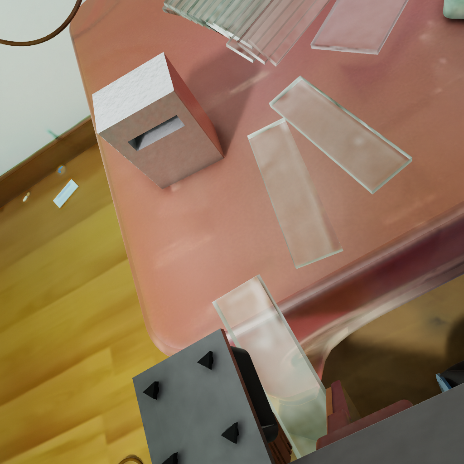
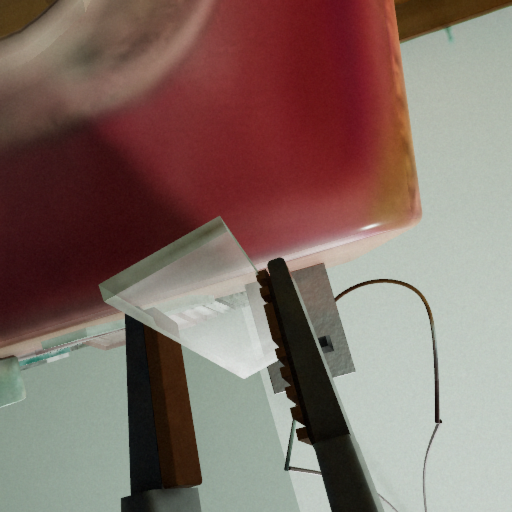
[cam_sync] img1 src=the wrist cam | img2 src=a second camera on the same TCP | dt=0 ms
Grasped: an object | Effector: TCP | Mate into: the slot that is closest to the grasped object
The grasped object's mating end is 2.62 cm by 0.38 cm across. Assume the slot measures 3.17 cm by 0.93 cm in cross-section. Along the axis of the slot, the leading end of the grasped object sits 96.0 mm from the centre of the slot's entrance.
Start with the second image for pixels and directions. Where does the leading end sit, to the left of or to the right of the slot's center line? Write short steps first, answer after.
Leading end at (273, 356), slot at (304, 350)
Gap along the axis ≈ 96.0 mm
Pushed straight in, it lands at (272, 333)
Its miss has a component of 32.2 px to the left
Scale that way ≈ 1.78 px/mm
Offset = 32.2 / 1.78 = 18.1 mm
Final answer: left
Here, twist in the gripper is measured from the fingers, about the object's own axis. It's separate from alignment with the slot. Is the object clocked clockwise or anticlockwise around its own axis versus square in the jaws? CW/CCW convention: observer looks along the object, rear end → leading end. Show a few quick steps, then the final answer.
Across its leading end, its midline runs from (241, 374) to (305, 339)
Square in the fingers, that would run from (239, 367) to (307, 346)
So it's rolled about 12° anticlockwise
Final answer: anticlockwise
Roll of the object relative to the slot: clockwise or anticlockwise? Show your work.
Across its leading end, its midline runs from (241, 374) to (305, 339)
Matched to the slot, that would run from (239, 366) to (308, 346)
So it's rolled about 13° anticlockwise
Final answer: anticlockwise
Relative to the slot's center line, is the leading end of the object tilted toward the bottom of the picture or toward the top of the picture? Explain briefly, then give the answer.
Leading end at (273, 356)
50 mm back along its center line: (230, 320)
If it were straight, that would be at (274, 383)
The difference has a component of 61.0 px toward the top of the picture
At about 3.92 px/mm, that's 61.0 / 3.92 = 15.6 mm
Its rear end leans asin(15.6 / 50) = 18° that way, so its leading end points toward the bottom of the picture
Final answer: down
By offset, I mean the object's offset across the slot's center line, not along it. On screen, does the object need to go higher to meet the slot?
No
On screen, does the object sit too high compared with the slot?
Yes
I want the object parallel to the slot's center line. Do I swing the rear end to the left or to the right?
right
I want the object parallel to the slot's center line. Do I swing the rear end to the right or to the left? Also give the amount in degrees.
13° right
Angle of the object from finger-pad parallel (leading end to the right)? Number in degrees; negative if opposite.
0
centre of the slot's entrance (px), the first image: (156, 133)
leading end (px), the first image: (235, 288)
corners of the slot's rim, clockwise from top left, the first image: (127, 142), (176, 115), (185, 125), (137, 151)
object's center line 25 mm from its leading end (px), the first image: (263, 338)
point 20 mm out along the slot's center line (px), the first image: (162, 161)
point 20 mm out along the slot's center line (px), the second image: (307, 355)
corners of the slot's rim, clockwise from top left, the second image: (275, 349), (329, 334), (334, 350), (279, 366)
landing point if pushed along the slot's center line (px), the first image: (191, 135)
